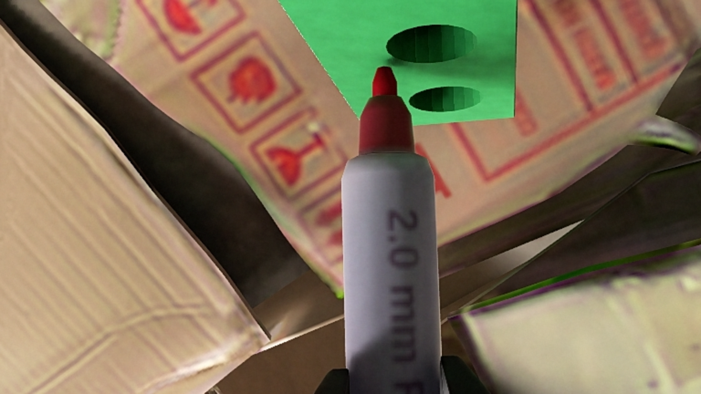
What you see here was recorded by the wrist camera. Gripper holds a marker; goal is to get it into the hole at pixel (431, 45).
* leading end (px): (384, 66)
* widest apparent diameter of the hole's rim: 91 px
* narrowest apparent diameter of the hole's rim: 38 px
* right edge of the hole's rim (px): (477, 42)
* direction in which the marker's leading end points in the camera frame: [-0.03, -0.99, 0.12]
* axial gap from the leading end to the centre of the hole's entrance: 0.9 mm
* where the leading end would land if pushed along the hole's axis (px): (383, 61)
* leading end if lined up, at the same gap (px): (431, 50)
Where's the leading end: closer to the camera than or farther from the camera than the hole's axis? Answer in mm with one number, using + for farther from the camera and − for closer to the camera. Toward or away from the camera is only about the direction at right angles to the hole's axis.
5.7
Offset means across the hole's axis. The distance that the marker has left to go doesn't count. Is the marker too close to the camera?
No.
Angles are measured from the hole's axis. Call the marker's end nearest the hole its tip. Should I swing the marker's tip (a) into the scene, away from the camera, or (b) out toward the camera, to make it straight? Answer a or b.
a
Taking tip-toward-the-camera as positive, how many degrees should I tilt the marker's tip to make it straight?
-5 degrees
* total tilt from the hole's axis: 5°
